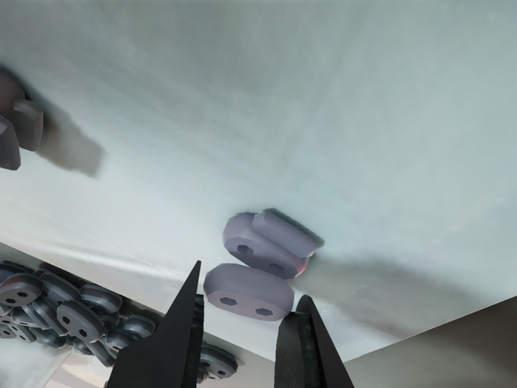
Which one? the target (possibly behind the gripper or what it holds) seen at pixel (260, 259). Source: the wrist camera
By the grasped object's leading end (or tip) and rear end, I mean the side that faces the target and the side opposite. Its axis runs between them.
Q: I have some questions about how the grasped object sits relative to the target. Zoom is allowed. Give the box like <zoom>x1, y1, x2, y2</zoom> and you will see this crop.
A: <zoom>190, 220, 350, 380</zoom>
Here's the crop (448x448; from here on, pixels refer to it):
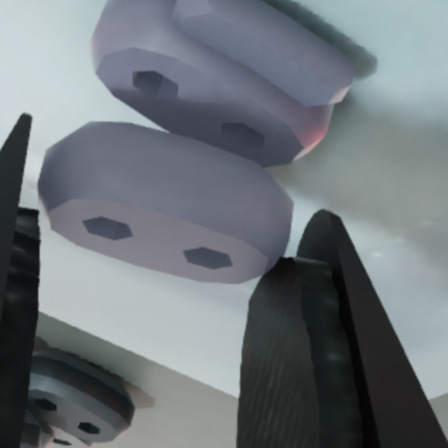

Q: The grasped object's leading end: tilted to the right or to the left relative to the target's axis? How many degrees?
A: 8° left

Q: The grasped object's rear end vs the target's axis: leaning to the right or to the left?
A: Right

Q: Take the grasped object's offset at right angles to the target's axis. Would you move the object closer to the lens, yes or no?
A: Yes
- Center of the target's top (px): (199, 110)
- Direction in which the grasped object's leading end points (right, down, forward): [0.16, -0.79, 0.60]
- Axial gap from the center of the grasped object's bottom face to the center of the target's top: 3 mm
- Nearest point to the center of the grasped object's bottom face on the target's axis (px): (189, 136)
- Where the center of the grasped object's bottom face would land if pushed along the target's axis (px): (181, 140)
